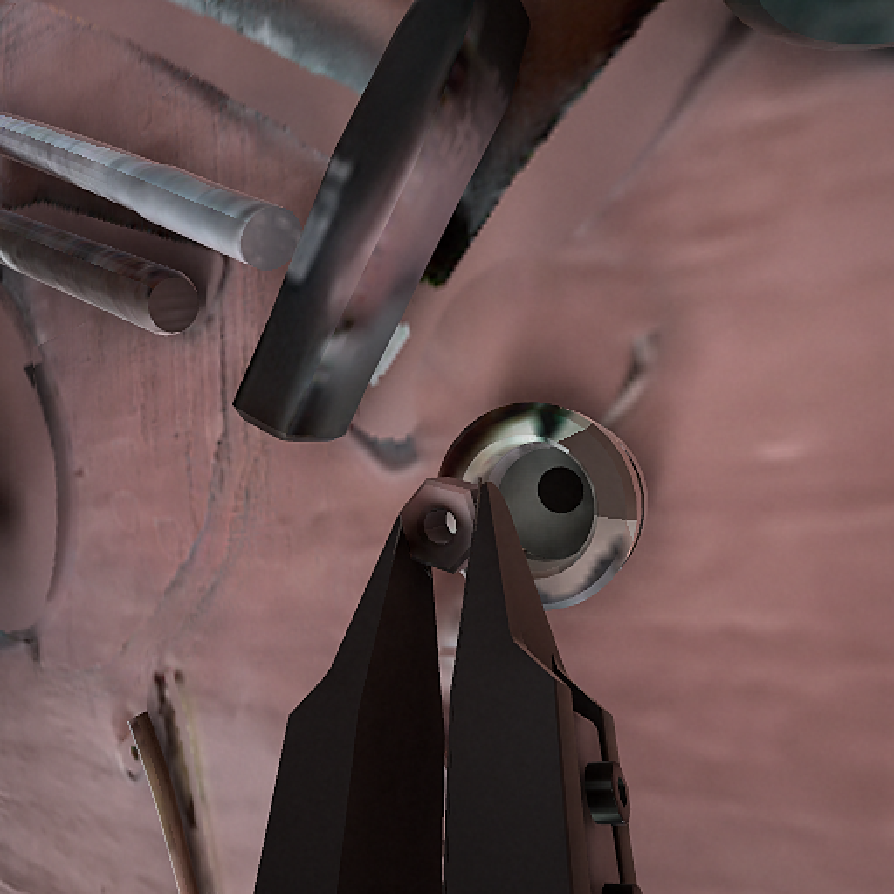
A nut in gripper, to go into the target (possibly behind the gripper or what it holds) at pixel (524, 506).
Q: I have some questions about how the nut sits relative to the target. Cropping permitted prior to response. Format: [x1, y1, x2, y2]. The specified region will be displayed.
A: [380, 250, 760, 630]
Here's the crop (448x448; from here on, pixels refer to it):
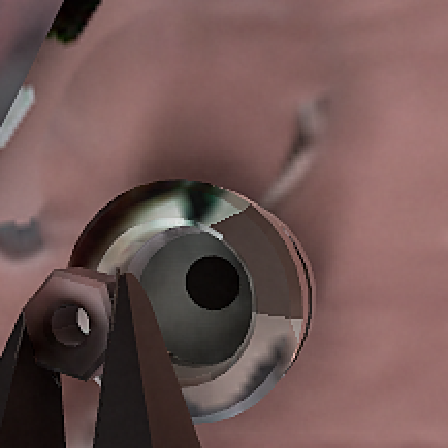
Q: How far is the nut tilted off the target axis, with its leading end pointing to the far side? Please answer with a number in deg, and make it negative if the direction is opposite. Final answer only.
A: 0
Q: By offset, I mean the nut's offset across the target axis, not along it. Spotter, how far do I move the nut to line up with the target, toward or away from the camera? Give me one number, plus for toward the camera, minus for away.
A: +9.9 mm
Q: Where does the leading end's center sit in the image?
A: [97, 317]
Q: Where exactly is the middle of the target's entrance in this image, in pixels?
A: [170, 302]
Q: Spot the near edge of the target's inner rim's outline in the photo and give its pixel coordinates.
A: [250, 277]
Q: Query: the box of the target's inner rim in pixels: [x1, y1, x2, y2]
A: [94, 219, 255, 385]
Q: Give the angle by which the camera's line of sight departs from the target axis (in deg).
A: 19 deg
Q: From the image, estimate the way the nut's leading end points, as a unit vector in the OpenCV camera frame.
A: [0.44, 0.02, 0.90]
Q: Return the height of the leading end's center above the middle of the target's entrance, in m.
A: 0.0054 m
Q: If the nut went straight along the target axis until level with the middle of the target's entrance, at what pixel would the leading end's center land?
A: [111, 313]
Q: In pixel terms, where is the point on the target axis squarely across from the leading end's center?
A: [158, 306]
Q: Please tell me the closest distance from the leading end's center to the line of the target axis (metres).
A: 0.0100 m
